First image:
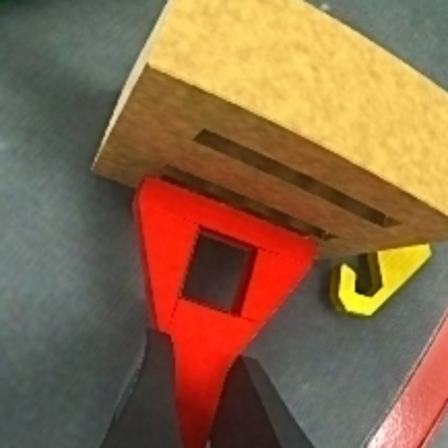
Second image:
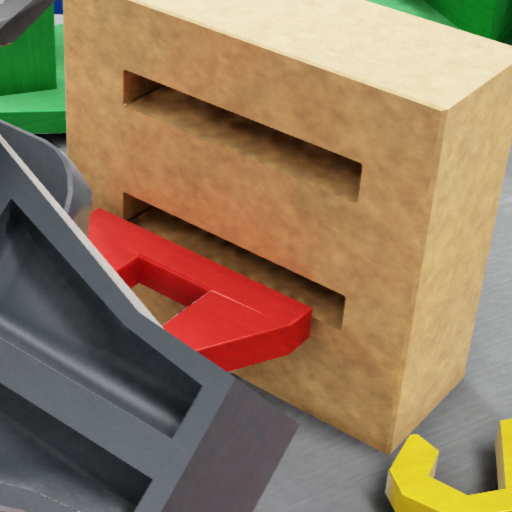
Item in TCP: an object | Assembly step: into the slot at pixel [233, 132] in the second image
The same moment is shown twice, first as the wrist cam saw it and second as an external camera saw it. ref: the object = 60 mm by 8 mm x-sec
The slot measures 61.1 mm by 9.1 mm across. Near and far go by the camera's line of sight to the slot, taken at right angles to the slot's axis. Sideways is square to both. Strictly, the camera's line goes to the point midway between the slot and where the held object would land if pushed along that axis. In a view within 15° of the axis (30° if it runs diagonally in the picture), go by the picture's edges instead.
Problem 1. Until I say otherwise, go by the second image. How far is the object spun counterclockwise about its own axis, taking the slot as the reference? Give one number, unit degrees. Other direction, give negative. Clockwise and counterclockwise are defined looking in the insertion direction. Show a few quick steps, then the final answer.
Across its leading end, its midline runs from [99, 220] to [311, 322]
Matched to the slot, that would run from [99, 219] to [311, 323]
So it's rolled about 1° counterclockwise
Final answer: +1

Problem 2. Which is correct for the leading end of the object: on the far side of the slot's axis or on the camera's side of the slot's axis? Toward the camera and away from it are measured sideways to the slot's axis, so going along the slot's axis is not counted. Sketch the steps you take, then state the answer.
The second image: leading end at [199, 268], slot at [233, 132]
The first image: leading end at [232, 211], slot at [306, 183]
Let g be the gap along the axis, d the offset away from the second image's camera, and s the offset downward in the second image
s ≈ 20.4 mm
In the second image it looks 22.0 mm out along the axis: 0.7 g + 0.71 d - 0.04 s = 22.0
In the first image it looks -20.0 mm across the axis (right is positive): -0.94 d + 0.34 s = -20.0
Solving: g = 3.5 mm, d = 28.7 mm
Final answer: far side

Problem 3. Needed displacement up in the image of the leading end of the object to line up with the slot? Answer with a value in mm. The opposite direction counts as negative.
+20.4
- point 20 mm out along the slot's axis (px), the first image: [287, 257]
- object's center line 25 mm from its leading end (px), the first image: [210, 288]
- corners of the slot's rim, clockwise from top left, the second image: [123, 69], [362, 163], [357, 204], [123, 105]
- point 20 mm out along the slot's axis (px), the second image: [171, 169]
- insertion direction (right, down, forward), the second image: [0.63, -0.39, 0.66]
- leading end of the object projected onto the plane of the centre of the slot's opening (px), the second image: [208, 262]
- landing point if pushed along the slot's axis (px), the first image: [235, 201]
